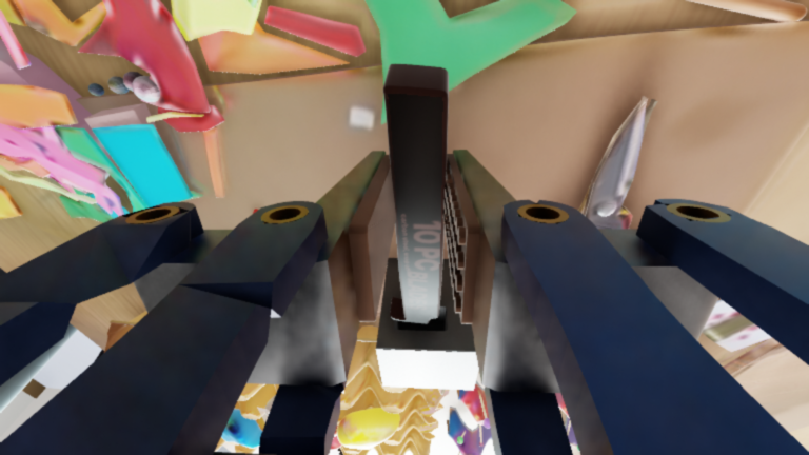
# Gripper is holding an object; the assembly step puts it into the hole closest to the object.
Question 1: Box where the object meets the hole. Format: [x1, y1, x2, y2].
[290, 110, 520, 340]
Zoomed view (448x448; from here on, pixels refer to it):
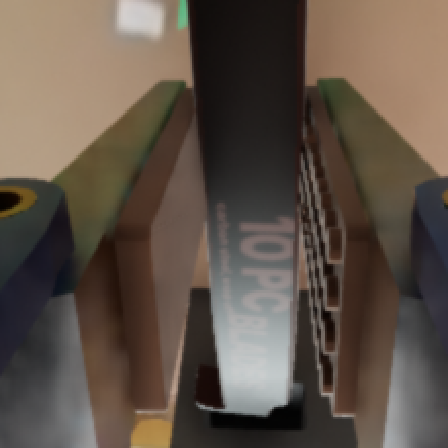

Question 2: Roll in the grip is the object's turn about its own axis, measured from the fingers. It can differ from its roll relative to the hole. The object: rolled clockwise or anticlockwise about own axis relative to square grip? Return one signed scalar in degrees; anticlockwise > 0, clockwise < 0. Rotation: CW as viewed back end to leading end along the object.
-3

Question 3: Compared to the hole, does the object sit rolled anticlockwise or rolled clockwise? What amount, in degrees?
Clockwise, 2 deg

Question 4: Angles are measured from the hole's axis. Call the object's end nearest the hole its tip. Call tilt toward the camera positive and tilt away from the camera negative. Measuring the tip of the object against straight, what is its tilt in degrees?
-10°

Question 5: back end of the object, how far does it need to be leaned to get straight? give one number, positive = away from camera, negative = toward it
+10°

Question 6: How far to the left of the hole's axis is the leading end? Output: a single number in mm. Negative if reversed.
2.9

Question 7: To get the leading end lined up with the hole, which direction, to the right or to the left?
Right

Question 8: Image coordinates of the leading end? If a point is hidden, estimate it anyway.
(244, 396)

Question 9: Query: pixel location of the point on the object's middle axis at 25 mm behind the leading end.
(242, 355)

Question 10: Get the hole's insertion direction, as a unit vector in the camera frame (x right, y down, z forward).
[0.04, 0.76, 0.65]

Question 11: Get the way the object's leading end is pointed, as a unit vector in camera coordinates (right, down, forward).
[0.04, 0.63, 0.78]

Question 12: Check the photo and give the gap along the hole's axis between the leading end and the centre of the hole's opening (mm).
3.9 mm

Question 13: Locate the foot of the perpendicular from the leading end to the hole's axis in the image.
(254, 396)

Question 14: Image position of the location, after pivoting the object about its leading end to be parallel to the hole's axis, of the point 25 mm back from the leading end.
(242, 340)

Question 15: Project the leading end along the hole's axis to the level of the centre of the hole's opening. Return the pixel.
(244, 404)
